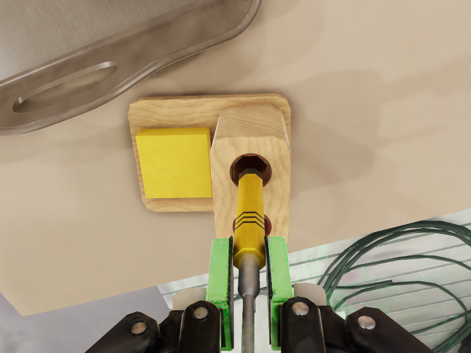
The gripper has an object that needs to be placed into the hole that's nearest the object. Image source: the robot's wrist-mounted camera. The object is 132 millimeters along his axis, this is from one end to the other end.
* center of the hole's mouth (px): (250, 172)
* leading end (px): (250, 178)
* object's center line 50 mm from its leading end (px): (249, 226)
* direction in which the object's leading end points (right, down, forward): [0.04, -0.44, 0.90]
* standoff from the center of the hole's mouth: 4 mm
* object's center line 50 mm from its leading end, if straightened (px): (250, 228)
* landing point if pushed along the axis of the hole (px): (250, 174)
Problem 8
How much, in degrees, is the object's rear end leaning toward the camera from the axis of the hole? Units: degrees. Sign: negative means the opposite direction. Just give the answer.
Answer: 1
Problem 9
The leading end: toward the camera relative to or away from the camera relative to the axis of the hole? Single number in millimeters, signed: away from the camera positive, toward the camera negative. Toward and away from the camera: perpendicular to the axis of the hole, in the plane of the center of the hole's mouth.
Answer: 2
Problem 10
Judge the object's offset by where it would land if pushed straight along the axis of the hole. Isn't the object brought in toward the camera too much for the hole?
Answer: No
